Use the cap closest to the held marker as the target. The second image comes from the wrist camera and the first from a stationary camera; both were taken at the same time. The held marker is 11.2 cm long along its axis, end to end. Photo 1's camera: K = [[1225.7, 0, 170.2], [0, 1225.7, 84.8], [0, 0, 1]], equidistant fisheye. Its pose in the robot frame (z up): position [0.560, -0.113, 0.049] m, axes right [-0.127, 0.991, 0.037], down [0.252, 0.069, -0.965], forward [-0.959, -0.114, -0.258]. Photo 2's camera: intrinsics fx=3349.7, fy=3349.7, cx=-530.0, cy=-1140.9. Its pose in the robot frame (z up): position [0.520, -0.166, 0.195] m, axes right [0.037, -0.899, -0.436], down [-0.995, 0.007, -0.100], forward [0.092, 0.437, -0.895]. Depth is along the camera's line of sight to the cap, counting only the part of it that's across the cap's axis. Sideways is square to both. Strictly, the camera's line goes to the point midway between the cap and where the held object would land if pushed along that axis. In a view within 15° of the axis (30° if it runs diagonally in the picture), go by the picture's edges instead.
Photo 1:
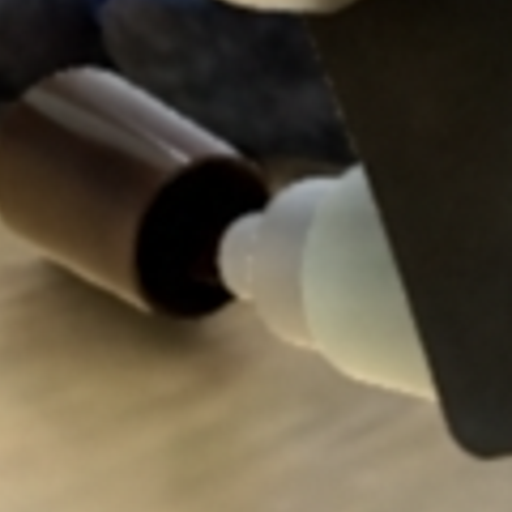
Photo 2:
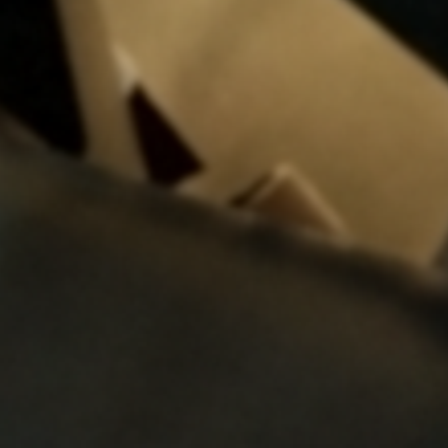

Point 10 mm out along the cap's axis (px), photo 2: (60, 87)

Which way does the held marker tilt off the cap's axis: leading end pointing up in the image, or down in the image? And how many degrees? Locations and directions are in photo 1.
15 degrees down

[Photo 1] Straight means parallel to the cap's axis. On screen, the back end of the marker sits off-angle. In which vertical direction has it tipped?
Up

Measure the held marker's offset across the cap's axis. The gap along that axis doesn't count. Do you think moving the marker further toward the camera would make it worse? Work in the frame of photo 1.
Yes
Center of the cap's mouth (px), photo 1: (206, 239)
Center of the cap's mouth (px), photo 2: (175, 250)
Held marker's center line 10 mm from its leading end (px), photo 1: (278, 266)
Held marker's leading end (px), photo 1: (197, 257)
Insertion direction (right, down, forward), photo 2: [0.56, 0.75, -0.36]
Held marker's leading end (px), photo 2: (186, 196)
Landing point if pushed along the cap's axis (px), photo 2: (207, 226)
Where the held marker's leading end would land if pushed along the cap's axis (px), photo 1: (185, 249)
